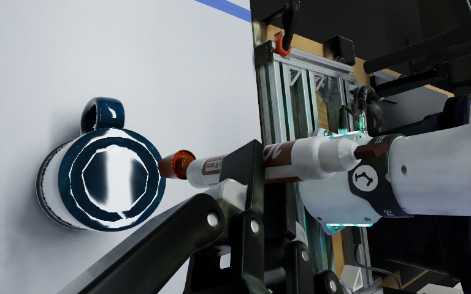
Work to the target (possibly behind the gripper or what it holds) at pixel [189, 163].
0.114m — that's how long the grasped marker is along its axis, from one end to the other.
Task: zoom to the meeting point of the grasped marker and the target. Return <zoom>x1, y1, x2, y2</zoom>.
<zoom>150, 130, 250, 230</zoom>
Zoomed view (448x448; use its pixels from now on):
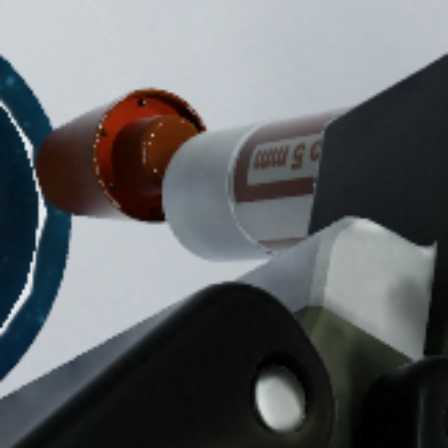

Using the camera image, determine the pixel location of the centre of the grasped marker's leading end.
(218,196)

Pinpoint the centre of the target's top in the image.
(175,151)

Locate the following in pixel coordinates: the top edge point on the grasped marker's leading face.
(209,131)

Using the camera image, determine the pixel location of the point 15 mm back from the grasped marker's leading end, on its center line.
(281,188)

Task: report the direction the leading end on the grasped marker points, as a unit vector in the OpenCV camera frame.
[-0.63, 0.14, 0.77]

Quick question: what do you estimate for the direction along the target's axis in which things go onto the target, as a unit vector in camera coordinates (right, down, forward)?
[-0.64, 0.14, 0.76]

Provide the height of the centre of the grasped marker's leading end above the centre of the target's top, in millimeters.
1.4 mm

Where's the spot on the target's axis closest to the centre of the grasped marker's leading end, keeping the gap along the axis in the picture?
(181,150)

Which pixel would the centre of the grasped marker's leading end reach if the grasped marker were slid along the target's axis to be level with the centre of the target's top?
(213,197)

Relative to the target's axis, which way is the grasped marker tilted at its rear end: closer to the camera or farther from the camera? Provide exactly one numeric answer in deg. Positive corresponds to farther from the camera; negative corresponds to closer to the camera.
-1

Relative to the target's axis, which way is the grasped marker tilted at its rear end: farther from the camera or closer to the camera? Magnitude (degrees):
Closer, 1 degree

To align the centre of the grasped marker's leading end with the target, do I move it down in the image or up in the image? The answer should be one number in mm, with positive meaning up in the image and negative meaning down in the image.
6.9

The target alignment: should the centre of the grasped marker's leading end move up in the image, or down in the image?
Up

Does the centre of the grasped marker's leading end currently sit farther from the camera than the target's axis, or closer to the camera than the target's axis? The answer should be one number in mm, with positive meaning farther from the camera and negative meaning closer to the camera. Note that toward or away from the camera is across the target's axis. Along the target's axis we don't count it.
4.9

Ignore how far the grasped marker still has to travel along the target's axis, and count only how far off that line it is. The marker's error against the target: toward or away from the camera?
Away
